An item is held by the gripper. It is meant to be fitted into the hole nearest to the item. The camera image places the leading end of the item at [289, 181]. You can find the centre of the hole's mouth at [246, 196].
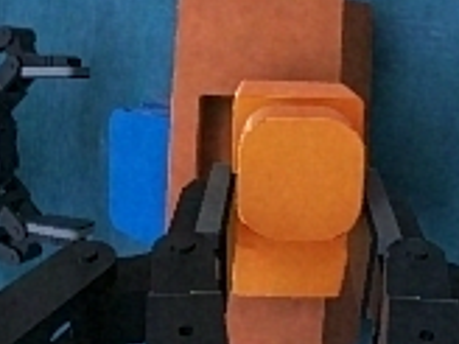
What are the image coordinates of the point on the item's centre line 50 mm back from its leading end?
[296, 237]
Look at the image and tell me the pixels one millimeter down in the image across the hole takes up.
3.0
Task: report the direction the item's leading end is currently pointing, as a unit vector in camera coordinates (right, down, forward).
[0.01, -0.08, 1.00]
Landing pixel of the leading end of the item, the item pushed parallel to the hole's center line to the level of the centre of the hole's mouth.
[288, 178]
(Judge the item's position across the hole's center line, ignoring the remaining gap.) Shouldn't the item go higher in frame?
No
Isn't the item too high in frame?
Yes
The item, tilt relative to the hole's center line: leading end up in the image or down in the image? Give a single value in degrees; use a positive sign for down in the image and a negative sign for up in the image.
-8
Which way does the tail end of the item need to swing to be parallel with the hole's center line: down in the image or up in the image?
up
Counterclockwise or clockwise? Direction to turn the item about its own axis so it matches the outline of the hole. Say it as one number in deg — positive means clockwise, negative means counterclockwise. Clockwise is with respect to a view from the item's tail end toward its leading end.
1
